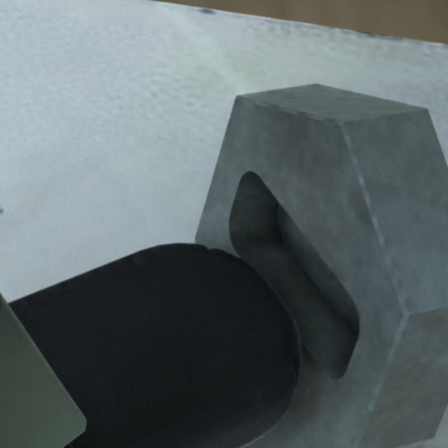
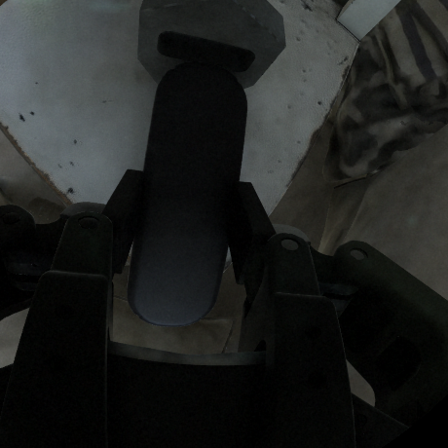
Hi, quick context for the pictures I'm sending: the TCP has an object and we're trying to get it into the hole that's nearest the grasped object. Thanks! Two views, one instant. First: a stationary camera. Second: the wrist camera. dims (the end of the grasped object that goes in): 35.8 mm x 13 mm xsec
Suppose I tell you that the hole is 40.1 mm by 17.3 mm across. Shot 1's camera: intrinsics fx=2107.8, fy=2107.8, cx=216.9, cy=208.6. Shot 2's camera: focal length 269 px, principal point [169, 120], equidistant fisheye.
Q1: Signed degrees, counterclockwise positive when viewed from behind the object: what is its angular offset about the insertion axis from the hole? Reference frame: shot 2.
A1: -3

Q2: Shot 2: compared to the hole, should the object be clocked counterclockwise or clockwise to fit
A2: counterclockwise

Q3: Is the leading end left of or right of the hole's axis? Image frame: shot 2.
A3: right

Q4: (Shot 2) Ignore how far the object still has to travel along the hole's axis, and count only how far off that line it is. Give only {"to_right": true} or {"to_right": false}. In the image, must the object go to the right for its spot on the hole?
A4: {"to_right": false}

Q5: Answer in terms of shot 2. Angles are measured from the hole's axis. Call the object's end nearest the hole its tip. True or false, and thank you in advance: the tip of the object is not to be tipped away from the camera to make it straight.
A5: False

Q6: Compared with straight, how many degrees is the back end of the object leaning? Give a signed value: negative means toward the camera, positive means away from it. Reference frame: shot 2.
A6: +13°

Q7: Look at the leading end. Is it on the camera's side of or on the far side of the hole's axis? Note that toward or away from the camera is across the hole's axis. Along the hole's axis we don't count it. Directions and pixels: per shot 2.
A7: far side

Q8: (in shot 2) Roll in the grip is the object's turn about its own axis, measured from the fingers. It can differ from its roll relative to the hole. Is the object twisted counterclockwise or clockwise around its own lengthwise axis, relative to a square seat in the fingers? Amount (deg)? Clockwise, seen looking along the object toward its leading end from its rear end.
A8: 10 degrees clockwise
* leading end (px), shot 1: [277, 309]
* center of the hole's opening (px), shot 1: [291, 273]
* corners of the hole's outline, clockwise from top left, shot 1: [246, 159], [366, 316], [338, 392], [223, 234]
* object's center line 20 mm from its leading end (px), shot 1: [174, 352]
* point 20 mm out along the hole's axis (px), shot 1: [188, 294]
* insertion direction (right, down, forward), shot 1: [0.86, -0.15, 0.49]
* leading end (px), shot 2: [205, 65]
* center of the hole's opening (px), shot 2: [205, 52]
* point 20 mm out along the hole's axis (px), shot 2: [200, 95]
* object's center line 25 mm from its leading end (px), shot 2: [198, 123]
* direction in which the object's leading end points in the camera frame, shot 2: [0.15, -0.98, 0.15]
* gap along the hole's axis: 2.0 mm
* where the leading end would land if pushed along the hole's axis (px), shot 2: [206, 61]
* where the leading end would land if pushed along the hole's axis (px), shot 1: [287, 307]
